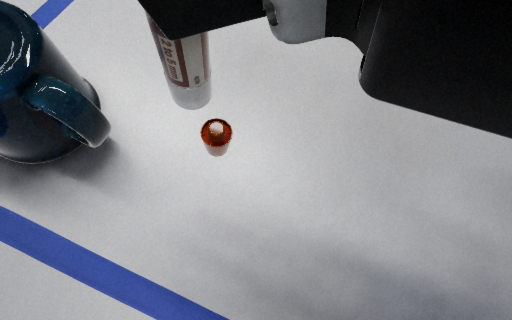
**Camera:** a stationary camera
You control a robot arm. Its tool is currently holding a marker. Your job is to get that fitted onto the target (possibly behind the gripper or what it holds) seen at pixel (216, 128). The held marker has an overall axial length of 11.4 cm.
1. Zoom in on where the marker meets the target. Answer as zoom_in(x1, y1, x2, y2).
zoom_in(140, 30, 280, 170)
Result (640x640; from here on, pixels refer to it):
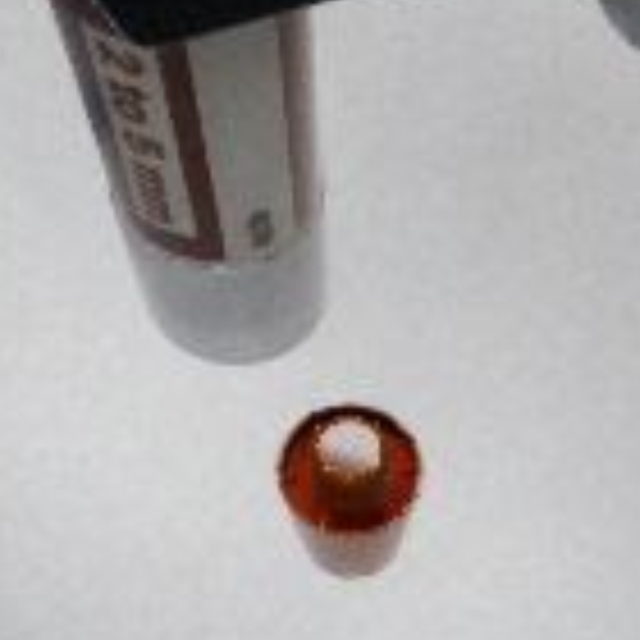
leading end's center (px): (237, 284)
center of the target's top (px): (349, 449)
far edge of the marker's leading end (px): (230, 205)
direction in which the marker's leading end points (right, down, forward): [-0.14, 0.29, 0.95]
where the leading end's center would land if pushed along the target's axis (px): (265, 436)
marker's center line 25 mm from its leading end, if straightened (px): (203, 100)
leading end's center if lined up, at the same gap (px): (344, 302)
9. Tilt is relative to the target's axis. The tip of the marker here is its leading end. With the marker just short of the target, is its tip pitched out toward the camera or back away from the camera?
Back away from the camera
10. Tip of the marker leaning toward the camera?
No
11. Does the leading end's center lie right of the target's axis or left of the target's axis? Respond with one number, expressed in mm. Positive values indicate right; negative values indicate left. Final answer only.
-10.1
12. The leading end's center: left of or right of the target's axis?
left
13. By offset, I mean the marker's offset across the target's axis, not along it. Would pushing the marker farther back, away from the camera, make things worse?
Yes
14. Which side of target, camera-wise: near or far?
Far.
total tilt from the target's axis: 2°
